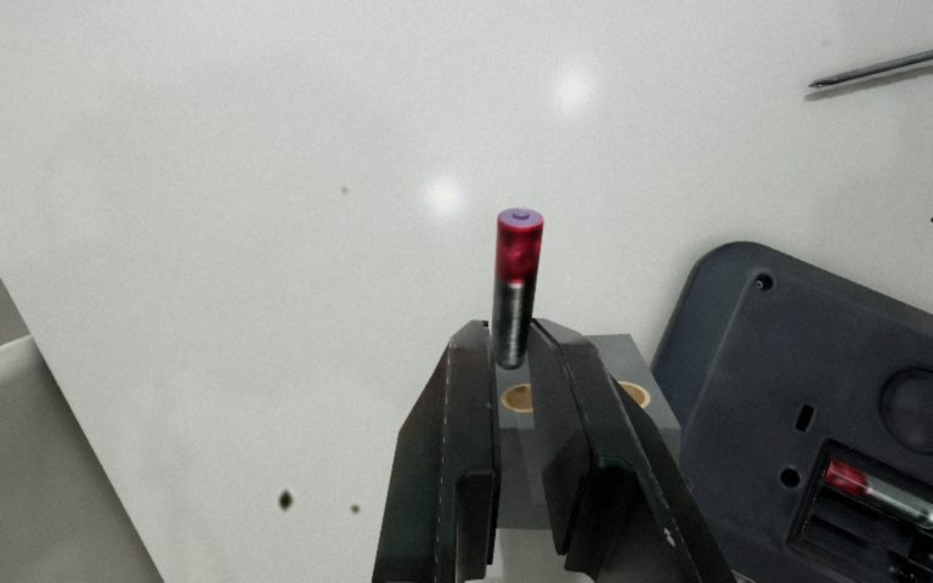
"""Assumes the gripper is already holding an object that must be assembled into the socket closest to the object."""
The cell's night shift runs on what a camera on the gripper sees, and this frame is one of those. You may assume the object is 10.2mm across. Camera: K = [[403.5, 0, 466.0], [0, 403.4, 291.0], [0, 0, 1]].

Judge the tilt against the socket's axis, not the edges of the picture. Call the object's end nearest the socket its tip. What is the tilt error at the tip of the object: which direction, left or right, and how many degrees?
Left, 8°
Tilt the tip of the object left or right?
Right
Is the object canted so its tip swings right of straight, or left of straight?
Left
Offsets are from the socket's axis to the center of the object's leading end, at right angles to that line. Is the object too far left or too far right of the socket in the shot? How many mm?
Left, 3.7 mm
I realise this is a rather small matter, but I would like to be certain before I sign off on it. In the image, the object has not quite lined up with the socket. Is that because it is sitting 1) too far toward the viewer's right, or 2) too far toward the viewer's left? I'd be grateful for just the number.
2
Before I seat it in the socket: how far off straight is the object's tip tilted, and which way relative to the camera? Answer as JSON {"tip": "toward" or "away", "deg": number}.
{"tip": "away", "deg": 16}
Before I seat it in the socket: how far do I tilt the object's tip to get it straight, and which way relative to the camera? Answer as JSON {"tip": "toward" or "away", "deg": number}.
{"tip": "toward", "deg": 16}
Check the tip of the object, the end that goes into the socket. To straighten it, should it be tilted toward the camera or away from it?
Toward the camera
